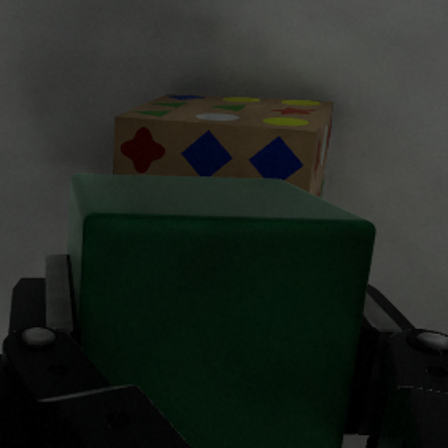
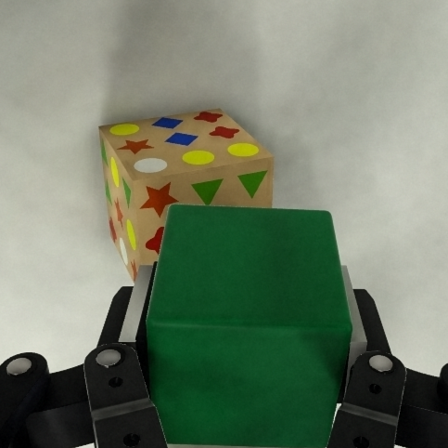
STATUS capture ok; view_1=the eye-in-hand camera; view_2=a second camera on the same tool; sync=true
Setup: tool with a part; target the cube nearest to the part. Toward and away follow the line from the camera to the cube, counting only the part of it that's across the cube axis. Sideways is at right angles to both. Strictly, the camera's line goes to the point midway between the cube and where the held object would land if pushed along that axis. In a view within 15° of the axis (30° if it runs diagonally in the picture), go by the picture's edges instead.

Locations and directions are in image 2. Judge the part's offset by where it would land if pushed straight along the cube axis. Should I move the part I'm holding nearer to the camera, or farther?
I should move it farther.
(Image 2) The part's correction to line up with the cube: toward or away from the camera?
Away
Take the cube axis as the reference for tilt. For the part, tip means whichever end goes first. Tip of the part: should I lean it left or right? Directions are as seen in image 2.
Left.
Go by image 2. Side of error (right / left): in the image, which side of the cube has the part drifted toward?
Right
